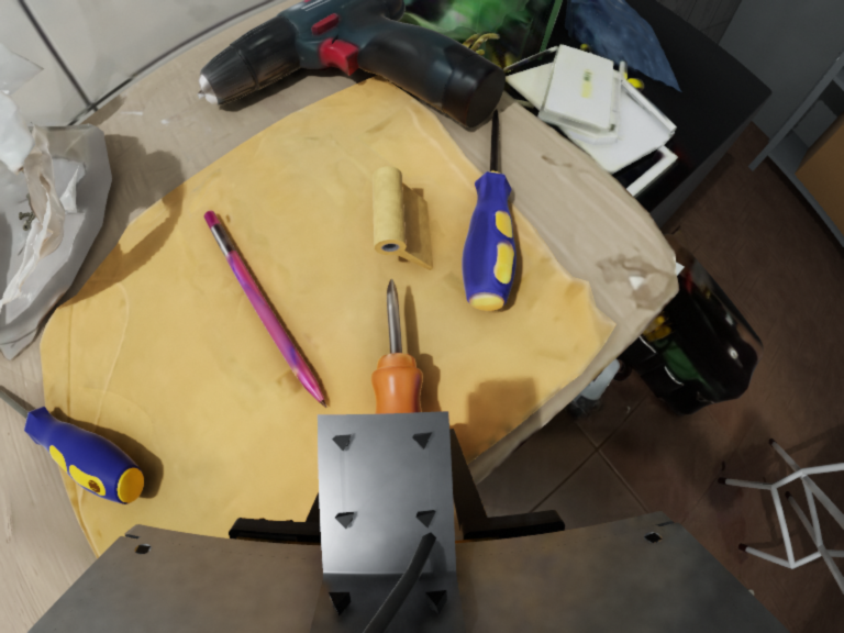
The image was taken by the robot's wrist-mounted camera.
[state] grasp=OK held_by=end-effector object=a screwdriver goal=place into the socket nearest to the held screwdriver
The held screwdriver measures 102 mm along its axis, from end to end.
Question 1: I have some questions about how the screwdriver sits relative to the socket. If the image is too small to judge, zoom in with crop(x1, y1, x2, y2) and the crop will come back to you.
crop(330, 240, 450, 360)
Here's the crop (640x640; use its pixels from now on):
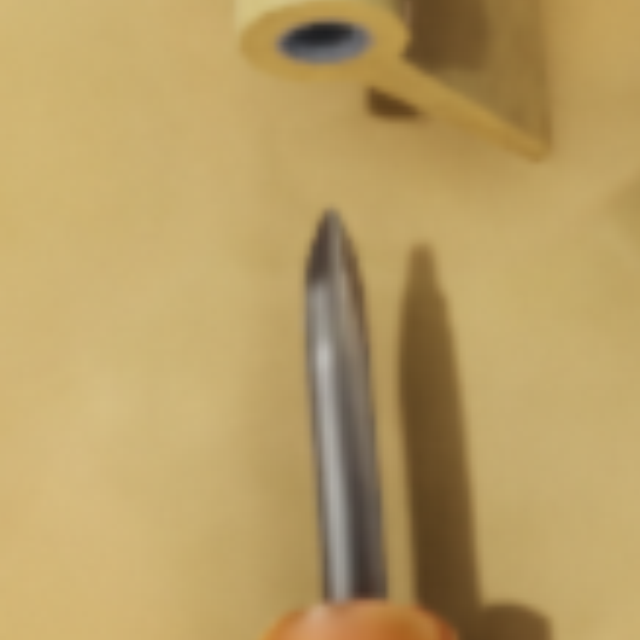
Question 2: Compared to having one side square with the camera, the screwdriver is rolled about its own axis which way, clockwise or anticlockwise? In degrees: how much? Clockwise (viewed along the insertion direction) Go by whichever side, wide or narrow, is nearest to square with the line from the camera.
Unclear from this view: somewhere between 5° clockwise and 37° anticlockwise. A closer look or another angle would help.
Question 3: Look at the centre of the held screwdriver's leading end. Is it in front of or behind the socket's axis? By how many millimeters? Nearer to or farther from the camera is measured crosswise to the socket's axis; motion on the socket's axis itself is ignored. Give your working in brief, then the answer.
Leading end at [331, 209], socket at [323, 42]
Gap along the axis ≈ 12.7 mm
Pushed straight in, it lands at [326, 88]
Its miss has a component of 45.9 px away from the viewer
Scale that way ≈ 5.18 px/mm
Offset = 45.9 / 5.18 = 8.9 mm
Answer: 8.9 mm behind
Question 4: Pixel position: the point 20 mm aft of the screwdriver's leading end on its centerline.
[339, 411]
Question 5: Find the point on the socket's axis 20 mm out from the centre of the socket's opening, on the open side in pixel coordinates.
[332, 240]
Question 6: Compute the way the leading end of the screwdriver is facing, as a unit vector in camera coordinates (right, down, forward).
[-0.06, -0.94, 0.35]
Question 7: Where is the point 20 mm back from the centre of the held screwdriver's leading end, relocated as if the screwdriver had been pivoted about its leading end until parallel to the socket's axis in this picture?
[341, 412]
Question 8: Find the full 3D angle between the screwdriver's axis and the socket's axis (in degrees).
1
